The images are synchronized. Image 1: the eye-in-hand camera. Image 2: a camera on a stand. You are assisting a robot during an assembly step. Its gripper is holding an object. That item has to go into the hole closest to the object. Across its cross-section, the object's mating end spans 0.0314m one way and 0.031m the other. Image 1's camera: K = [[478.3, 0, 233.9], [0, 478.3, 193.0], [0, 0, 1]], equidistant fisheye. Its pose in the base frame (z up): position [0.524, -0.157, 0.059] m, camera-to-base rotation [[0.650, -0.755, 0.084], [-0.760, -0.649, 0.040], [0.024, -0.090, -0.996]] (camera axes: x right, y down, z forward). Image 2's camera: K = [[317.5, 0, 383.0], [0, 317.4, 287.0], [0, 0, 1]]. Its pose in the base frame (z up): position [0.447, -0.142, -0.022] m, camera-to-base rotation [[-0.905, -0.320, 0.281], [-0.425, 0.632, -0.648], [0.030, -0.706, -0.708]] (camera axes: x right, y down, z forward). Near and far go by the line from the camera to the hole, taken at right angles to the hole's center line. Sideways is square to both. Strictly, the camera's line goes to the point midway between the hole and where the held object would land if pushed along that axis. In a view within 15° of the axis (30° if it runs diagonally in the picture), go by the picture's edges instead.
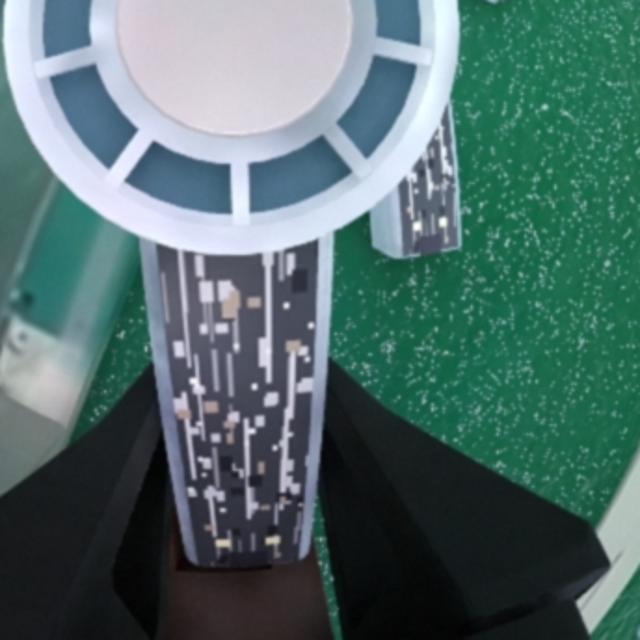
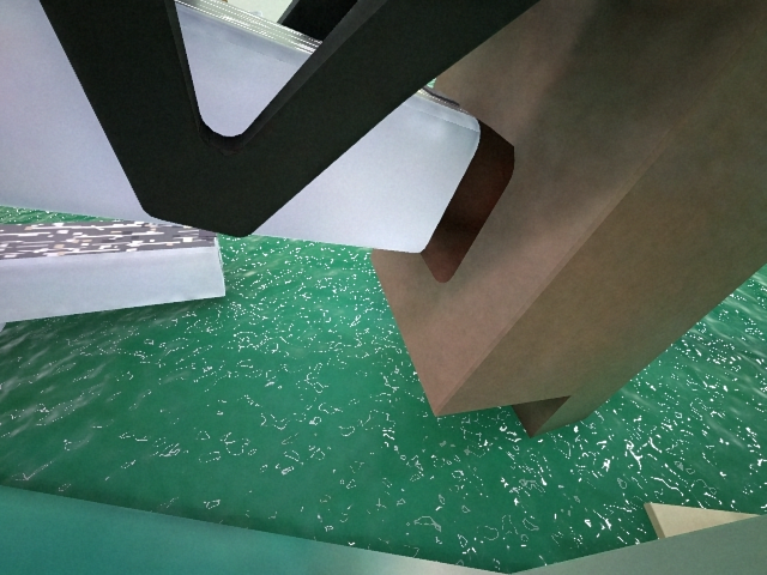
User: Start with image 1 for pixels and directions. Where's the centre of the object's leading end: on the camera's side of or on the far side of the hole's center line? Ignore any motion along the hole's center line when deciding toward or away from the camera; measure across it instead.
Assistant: camera's side
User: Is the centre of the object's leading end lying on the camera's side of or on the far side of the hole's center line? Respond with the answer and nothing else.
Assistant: camera's side
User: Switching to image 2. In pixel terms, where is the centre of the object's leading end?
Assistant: (420, 169)
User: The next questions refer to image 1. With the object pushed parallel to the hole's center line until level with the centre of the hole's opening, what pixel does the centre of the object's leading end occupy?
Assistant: (245, 530)
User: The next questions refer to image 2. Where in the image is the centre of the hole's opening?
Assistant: (444, 193)
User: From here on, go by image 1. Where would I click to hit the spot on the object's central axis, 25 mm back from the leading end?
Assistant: (243, 460)
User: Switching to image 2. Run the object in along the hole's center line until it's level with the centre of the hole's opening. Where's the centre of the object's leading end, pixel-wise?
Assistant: (436, 172)
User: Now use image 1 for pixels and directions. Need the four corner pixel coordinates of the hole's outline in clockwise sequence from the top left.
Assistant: (166, 485), (275, 483), (287, 569), (156, 571)
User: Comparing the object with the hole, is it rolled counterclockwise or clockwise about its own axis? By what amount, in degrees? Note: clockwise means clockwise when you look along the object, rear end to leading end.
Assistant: 0°
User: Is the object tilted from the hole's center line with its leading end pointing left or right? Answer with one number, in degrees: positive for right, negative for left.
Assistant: +1
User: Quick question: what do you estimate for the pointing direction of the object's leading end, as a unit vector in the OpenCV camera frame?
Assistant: [0.03, 0.97, 0.24]
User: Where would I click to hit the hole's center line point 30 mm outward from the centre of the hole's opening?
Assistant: (218, 452)
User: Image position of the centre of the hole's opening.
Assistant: (221, 526)
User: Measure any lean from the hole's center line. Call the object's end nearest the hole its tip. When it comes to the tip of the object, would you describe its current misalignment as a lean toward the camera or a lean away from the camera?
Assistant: Away
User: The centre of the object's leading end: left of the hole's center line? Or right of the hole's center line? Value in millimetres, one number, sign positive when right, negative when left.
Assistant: +6.6
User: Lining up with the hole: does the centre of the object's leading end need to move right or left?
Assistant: left
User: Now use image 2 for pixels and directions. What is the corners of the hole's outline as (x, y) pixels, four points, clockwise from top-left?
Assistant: (445, 97), (527, 152), (443, 292), (397, 216)
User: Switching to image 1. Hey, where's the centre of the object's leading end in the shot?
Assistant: (245, 521)
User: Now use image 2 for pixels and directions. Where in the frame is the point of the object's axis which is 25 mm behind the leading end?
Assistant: (316, 142)
